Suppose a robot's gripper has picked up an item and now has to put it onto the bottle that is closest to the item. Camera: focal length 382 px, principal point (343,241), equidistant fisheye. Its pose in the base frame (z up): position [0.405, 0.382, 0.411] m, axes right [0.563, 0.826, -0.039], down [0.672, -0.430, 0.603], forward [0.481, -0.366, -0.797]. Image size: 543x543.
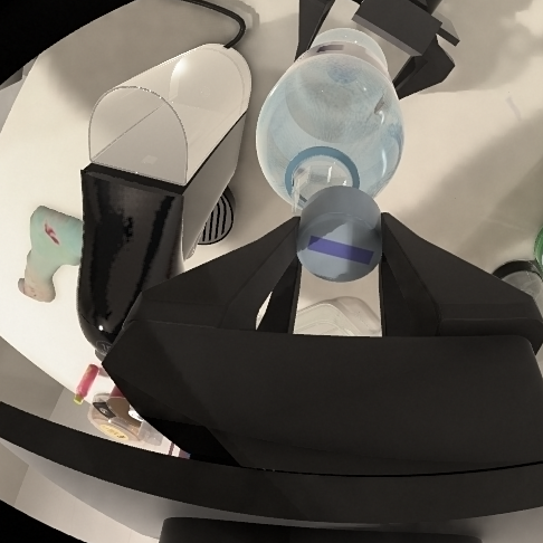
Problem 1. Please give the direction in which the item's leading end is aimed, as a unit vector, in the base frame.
[0.02, -0.02, -1.00]

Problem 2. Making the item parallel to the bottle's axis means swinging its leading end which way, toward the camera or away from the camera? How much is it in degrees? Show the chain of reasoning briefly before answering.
If it were straight, the item would be seen about 34° from end-on
It's seen about 33° from end-on
Its tail end leans 34 - 33 = 1° toward the camera, so its leading end points away from the camera
Answer: Toward, 1 degree

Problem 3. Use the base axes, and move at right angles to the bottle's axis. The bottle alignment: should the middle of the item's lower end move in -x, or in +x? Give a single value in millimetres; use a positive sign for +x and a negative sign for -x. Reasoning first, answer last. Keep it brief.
Move right ≈ -9.4 mm, along [0.66, 0.75, 0.00]
Move away from the camera ≈ 5.1 mm, along [0.75, -0.66, 0.00]
x: -9.4 × 0.66 + 5.1 × 0.75 = -2.4 mm
Answer: -2.4

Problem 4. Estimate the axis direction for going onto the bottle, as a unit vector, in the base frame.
[0.00, 0.00, -1.00]

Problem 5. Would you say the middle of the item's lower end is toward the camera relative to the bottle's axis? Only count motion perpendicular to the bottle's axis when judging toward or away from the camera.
Yes

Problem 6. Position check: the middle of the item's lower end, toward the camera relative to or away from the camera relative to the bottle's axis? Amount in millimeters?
Toward, 5.1 mm

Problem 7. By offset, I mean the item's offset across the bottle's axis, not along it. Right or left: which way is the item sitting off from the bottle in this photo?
right

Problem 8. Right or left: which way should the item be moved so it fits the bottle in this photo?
left

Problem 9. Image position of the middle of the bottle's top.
(317,204)

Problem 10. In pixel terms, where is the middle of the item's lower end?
(341,221)

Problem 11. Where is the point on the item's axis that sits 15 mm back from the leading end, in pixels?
(339,247)

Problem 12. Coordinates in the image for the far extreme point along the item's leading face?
(336,253)

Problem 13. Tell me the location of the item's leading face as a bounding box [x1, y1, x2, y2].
[300, 185, 381, 253]

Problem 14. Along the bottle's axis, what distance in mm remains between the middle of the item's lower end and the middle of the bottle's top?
17.1 mm

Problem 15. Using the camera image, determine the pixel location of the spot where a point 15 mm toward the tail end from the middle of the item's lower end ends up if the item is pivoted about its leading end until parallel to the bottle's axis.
(339,248)

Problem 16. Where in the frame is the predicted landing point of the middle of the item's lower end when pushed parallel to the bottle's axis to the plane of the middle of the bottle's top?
(343,196)
